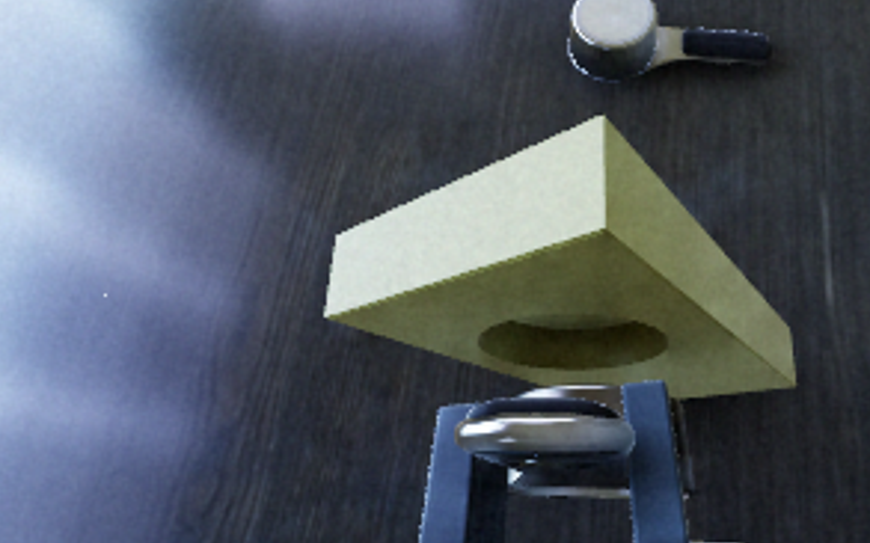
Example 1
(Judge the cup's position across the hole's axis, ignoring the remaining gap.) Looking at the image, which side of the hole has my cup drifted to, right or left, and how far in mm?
Right, 5.6 mm
